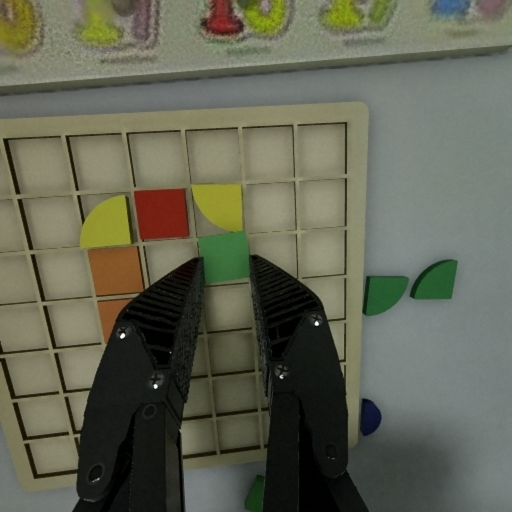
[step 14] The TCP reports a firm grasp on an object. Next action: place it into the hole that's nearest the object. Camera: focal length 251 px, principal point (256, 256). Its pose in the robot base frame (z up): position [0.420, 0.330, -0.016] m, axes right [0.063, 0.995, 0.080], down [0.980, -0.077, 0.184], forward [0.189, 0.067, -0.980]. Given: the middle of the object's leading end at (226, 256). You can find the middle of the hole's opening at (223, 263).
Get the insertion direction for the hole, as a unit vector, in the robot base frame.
[0.00, 0.00, -1.00]
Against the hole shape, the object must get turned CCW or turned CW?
CW
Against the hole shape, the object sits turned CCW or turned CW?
CCW
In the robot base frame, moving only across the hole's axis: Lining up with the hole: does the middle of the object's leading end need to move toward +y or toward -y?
-y
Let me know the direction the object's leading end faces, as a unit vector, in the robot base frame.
[0.03, 0.02, -1.00]
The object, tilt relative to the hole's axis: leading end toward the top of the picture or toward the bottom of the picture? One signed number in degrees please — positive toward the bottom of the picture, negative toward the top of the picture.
+1
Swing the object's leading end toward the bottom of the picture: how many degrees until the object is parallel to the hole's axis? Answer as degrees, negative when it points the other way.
-1
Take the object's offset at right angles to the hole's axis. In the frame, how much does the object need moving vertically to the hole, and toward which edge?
4.3 mm, toward the bottom edge
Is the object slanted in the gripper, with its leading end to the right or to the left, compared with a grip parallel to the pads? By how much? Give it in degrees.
Unclear from this view: probably between 17 deg left and 11 deg right. I'd look again from closer, or from another side.
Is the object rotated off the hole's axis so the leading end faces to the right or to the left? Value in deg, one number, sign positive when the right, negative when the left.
+1
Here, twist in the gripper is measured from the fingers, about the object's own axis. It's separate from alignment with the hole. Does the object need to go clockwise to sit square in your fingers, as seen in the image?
Yes
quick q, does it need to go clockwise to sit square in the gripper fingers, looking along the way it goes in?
yes
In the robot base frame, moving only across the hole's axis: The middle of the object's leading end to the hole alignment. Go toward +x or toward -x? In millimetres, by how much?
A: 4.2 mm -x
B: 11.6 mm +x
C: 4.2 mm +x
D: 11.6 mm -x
C
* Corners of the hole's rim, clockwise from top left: (196, 241), (245, 237), (249, 283), (201, 287)
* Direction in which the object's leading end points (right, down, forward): [-0.06, -0.16, 0.99]
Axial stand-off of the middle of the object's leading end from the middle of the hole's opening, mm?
Unclear from nearly end-on: roughly 0 to 11 mm. A side view would settle it.
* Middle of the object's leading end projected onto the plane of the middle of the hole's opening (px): (226, 255)
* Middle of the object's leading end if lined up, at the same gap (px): (223, 263)
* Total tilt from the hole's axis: 2 deg
